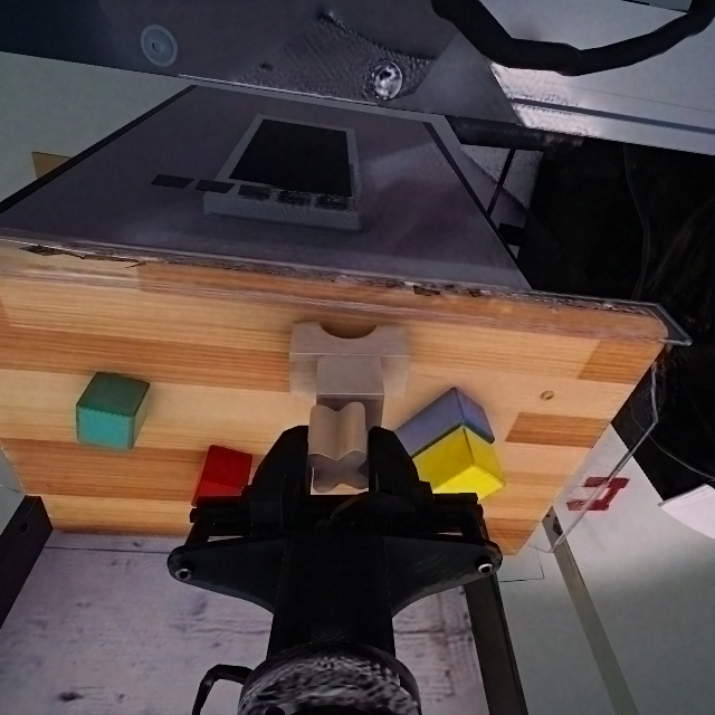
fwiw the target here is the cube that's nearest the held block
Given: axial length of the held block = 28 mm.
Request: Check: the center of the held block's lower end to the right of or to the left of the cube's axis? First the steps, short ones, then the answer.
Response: Leading end at [339, 422], cube at [349, 417]
Gap along the axis ≈ 3.3 mm
Pushed straight on, it lands at [339, 417]
Its miss has a component of 9.7 px left
Scale that way ≈ 2.2 px/mm
Offset = 9.7 / 2.2 = 4.4 mm
Final answer: left

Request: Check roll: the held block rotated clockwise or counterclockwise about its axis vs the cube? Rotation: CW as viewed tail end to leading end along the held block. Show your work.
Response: Across its leading end, its midline runs from [313, 425] to [366, 420]
Matched to the cube, that would run from [313, 422] to [366, 423]
So it's rolled about 9° counterclockwise
Final answer: counterclockwise

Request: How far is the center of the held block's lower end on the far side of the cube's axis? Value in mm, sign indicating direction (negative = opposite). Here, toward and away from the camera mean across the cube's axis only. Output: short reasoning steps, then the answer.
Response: Leading end at [339, 422], cube at [349, 417]
Gap along the axis ≈ 3.3 mm
Pushed straight on, it lands at [339, 417]
Its miss has a component of 0.5 px to the near side
Scale that way ≈ 1.54 px/mm
Offset = 0.5 / 1.54 = 0.3 mm
Final answer: -0.3

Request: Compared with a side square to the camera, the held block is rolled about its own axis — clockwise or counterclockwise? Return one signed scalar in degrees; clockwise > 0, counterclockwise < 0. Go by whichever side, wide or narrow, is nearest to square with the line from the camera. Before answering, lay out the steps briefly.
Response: Across its leading end, its midline runs from [313, 425] to [366, 420]
Square to the camera, that would run from [313, 422] to [366, 423]
So it's rolled about 8° counterclockwise
Final answer: -8

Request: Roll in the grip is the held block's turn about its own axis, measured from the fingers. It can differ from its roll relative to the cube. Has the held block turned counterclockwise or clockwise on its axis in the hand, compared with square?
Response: counterclockwise

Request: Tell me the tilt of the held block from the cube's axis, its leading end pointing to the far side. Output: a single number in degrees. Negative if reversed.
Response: 2

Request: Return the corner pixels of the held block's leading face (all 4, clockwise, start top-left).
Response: [308, 405], [363, 400], [369, 439], [317, 444]

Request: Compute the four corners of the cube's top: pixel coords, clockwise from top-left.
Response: [315, 393], [385, 394], [380, 439], [316, 439]

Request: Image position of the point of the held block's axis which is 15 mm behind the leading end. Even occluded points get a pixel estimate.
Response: [339, 448]

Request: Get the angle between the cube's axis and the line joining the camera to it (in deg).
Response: 46

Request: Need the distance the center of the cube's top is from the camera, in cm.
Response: 20.9 cm

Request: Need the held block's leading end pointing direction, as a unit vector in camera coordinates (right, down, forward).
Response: [-0.02, -0.59, 0.81]

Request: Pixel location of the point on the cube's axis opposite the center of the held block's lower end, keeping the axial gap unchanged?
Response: [349, 423]
